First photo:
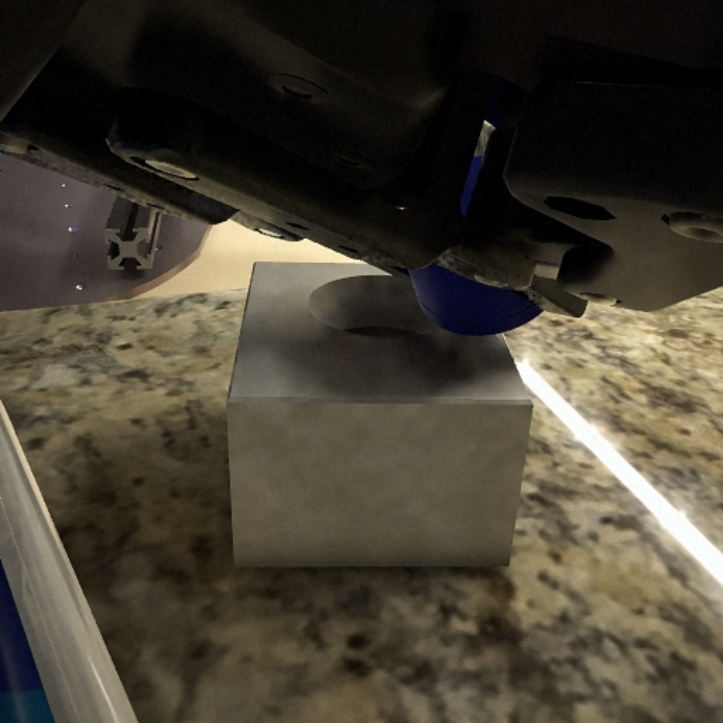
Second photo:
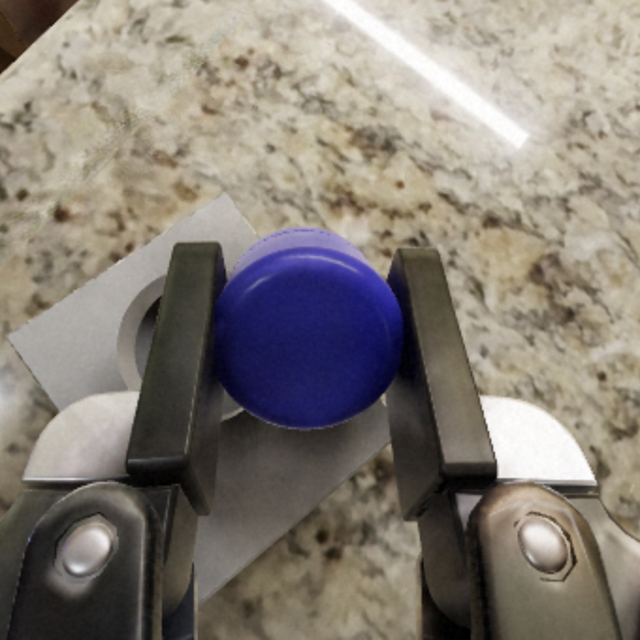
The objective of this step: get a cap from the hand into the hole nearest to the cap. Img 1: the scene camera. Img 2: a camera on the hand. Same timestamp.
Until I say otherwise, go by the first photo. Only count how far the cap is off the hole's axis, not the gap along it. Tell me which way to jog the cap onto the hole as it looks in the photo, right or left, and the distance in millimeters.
Left, 22 millimeters
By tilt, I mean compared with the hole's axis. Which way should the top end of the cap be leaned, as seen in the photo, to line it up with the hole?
Right
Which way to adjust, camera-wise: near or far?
Far.
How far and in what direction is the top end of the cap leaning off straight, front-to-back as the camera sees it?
23.3° toward the camera
